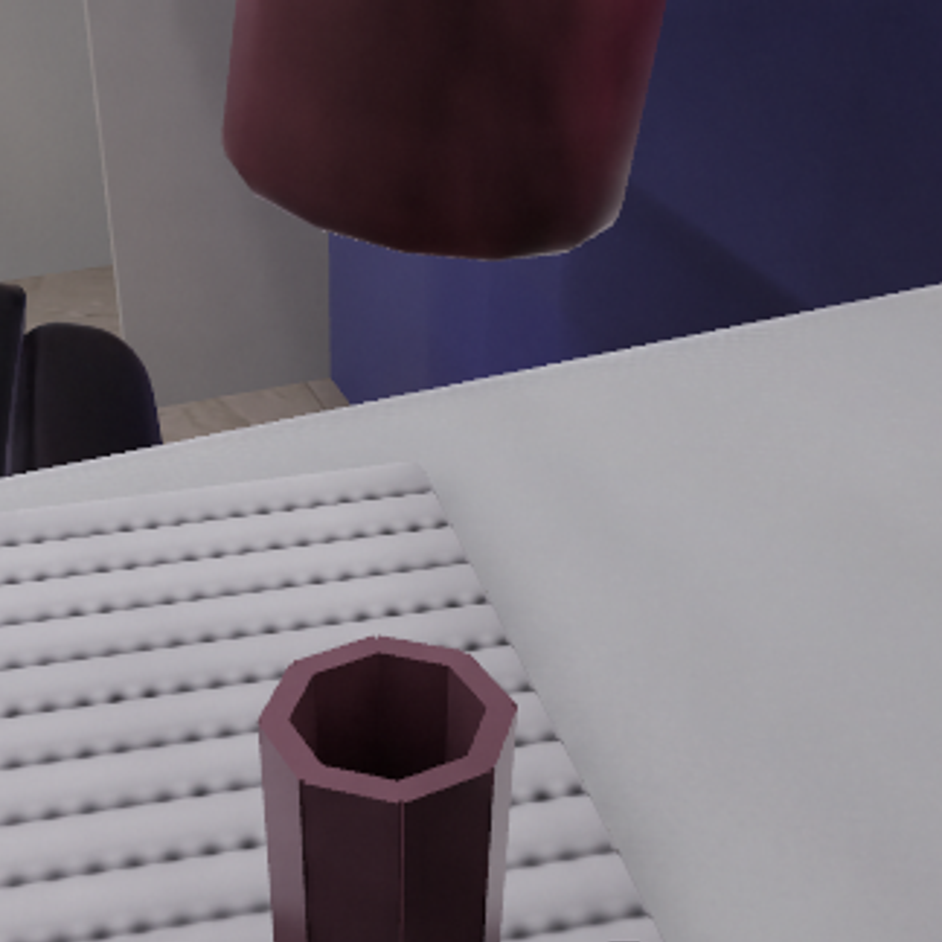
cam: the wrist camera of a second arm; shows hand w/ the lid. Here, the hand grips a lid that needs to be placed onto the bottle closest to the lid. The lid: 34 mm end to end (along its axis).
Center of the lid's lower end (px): (419, 188)
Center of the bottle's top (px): (388, 713)
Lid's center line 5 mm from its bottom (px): (440, 58)
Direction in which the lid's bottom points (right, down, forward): [-0.14, 0.78, 0.60]
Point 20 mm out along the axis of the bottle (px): (393, 322)
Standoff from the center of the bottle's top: 2.35 cm
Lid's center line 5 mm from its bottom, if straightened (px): (422, 58)
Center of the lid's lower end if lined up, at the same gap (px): (394, 236)
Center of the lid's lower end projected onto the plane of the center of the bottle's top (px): (409, 651)
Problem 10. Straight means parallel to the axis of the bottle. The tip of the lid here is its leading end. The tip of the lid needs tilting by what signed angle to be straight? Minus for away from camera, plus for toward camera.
-2.1°
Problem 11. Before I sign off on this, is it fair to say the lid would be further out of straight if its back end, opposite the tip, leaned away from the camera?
Yes
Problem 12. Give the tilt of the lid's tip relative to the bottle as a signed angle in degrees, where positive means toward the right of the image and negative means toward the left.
-7.9°
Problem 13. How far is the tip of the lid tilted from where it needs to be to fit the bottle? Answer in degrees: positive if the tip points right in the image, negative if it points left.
-7.9°
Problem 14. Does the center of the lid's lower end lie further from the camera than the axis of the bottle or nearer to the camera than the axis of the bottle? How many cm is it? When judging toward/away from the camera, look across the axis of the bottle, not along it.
Further, 0.48 cm
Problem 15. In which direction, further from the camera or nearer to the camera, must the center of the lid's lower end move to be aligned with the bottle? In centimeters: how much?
Nearer, 0.48 cm
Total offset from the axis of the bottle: 0.49 cm
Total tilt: 8.2°
